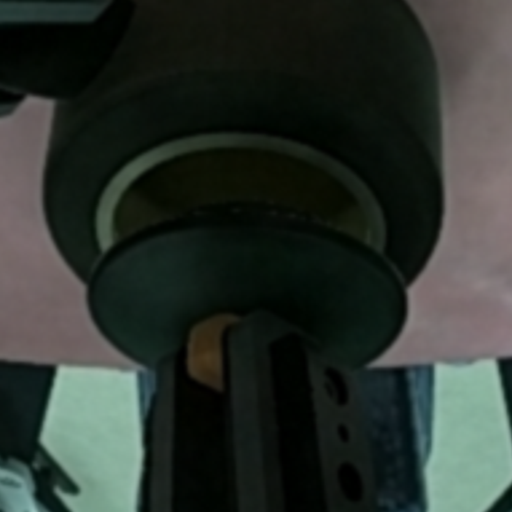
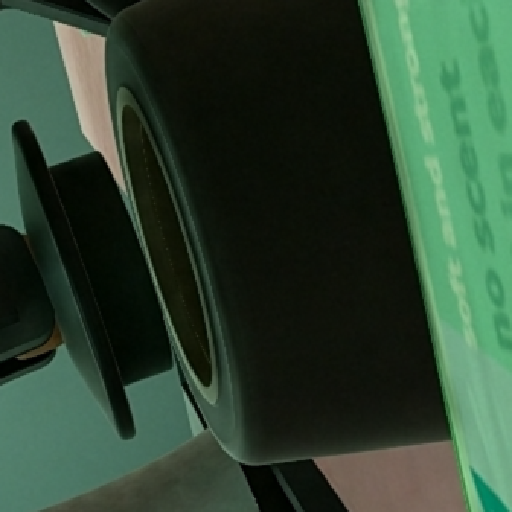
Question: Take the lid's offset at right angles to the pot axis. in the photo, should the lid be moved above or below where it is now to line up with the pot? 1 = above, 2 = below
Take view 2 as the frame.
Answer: 1

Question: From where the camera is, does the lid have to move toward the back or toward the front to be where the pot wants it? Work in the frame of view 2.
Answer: back

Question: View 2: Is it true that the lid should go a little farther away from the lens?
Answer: Yes

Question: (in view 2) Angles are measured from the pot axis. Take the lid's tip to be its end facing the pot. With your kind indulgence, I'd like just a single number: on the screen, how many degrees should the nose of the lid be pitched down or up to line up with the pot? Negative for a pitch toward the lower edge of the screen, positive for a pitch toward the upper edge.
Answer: -3°
